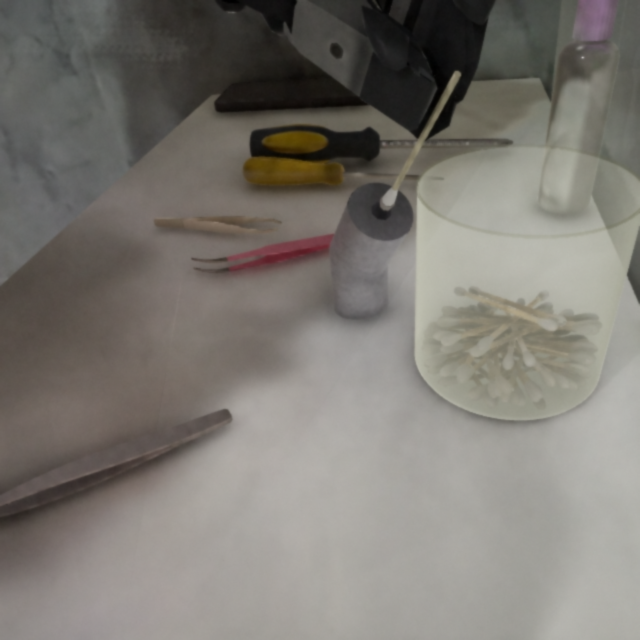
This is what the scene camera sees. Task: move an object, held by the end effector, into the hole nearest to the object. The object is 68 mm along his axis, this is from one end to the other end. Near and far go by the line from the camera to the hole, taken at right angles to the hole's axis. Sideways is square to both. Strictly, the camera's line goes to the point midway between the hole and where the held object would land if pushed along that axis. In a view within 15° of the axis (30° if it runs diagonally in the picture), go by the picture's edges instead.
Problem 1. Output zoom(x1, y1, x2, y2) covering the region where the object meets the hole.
zoom(310, 130, 440, 260)
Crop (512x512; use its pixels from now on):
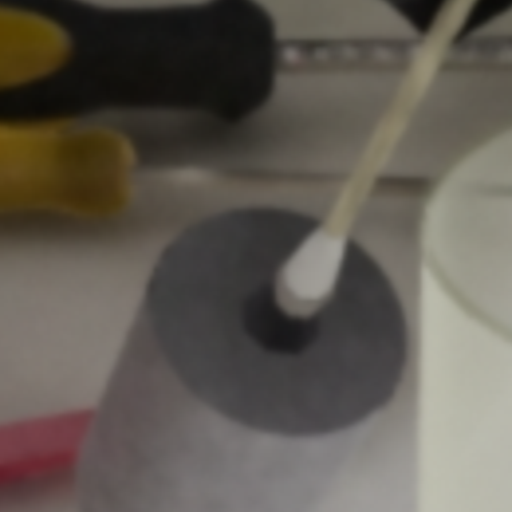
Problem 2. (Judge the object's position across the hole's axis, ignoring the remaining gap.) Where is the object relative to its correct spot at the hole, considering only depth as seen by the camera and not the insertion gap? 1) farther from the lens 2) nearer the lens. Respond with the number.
2
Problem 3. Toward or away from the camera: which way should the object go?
Away from the camera
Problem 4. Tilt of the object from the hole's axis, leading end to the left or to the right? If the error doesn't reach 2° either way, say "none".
none
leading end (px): [293, 304]
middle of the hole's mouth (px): [280, 319]
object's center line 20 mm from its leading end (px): [359, 184]
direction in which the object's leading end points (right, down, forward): [-0.19, 0.36, 0.91]
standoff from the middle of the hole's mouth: 11.8 mm
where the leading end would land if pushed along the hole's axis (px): [259, 368]
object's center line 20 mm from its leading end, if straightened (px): [358, 181]
